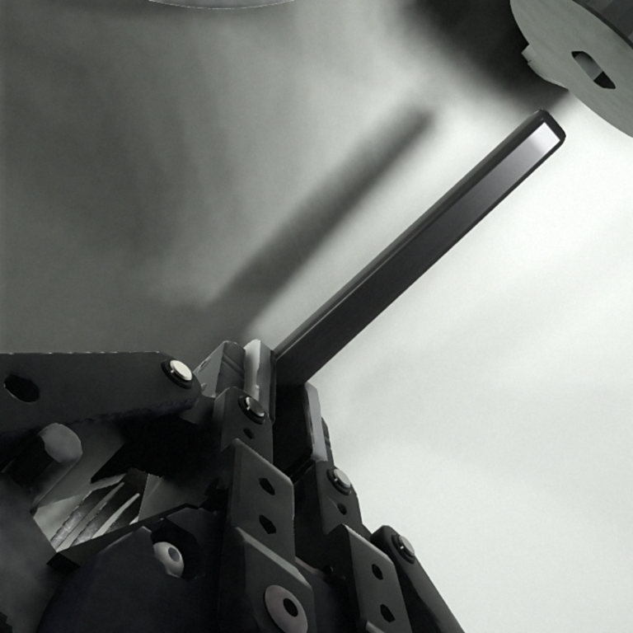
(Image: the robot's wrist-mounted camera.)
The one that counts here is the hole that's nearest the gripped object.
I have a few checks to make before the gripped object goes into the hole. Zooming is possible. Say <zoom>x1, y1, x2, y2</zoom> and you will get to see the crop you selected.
<zoom>383, 0, 633, 250</zoom>
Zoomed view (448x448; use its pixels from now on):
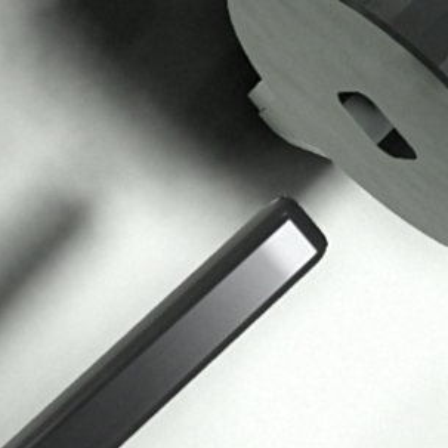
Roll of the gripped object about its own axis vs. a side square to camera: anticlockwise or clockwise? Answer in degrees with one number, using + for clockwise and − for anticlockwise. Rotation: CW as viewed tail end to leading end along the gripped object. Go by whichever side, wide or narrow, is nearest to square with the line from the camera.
18
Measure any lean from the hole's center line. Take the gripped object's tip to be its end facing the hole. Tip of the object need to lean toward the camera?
No
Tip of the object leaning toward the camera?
Yes
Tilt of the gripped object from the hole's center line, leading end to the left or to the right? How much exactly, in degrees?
3 degrees right
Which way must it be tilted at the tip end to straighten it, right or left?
left
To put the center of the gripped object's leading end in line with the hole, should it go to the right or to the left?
Left
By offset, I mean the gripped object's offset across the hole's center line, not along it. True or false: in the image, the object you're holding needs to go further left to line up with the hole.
True
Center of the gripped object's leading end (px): (309, 217)
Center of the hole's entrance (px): (376, 125)
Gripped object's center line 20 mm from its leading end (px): (185, 331)
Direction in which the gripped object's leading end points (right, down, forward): [0.70, -0.65, -0.28]
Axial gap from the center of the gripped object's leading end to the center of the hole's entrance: 13.2 mm
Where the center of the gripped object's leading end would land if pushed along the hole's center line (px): (390, 135)
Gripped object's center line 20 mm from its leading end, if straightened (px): (192, 336)
